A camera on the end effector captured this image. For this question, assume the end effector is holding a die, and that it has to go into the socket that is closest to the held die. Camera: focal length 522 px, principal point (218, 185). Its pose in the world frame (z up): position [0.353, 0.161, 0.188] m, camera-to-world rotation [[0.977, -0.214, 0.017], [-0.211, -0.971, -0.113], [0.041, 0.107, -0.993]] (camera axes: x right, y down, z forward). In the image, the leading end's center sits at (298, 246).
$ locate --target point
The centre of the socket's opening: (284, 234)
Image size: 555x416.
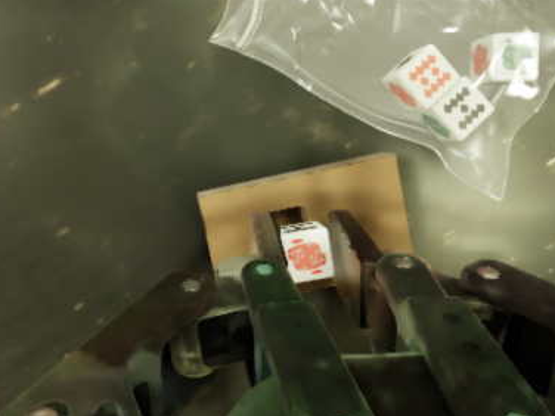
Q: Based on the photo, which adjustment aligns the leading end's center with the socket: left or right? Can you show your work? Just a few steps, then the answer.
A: Leading end at (298, 246), socket at (284, 234)
Gap along the axis ≈ 0.8 mm
Pushed straight in, it lands at (297, 246)
Its miss has a component of 13.5 px right
Scale that way ≈ 2.91 px/mm
Offset = 13.5 / 2.91 = 4.6 mm
Final answer: Left
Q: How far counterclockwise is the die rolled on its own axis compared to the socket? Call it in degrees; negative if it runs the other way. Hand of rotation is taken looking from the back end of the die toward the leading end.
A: -3
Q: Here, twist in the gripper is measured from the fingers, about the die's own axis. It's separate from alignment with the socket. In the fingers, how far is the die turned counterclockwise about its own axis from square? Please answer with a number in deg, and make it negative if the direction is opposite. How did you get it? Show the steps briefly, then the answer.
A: Across its leading end, its midline runs from (275, 250) to (320, 242)
Square in the fingers, that would run from (274, 247) to (321, 245)
So it's rolled about 8° counterclockwise
Final answer: 8
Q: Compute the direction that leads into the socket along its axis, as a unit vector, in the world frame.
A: [0.00, 0.00, -1.00]
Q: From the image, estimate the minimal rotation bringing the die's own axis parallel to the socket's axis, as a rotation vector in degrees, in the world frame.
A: [1, 0, 0]
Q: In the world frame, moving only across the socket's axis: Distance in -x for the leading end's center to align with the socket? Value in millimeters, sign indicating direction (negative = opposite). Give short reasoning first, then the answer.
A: Move right ≈ -4.6 mm, along [0.98, -0.21, 0.00]
Move down in the image ≈ -4.0 mm, along [-0.21, -0.98, 0.00]
x: -4.6 × 0.98 + -4.0 × -0.21 = -3.7 mm
Final answer: 3.7
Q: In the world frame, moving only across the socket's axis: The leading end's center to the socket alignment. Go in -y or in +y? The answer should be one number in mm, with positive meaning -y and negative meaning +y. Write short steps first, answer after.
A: Move right ≈ -4.6 mm, along [0.98, -0.21, 0.00]
Move down in the image ≈ -4.0 mm, along [-0.21, -0.98, 0.00]
y: -4.6 × -0.21 + -4.0 × -0.98 = 4.9 mm
Final answer: -4.9
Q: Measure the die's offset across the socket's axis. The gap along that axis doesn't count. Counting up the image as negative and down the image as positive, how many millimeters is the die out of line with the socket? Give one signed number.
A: +4.0 mm
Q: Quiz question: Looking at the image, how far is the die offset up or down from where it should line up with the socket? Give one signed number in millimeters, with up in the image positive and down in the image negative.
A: -4.0 mm
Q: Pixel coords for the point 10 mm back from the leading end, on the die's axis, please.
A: (304, 252)
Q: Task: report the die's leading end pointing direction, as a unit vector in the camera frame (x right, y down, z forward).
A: [-0.04, -0.08, 1.00]
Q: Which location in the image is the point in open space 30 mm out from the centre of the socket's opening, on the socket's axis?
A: (301, 255)
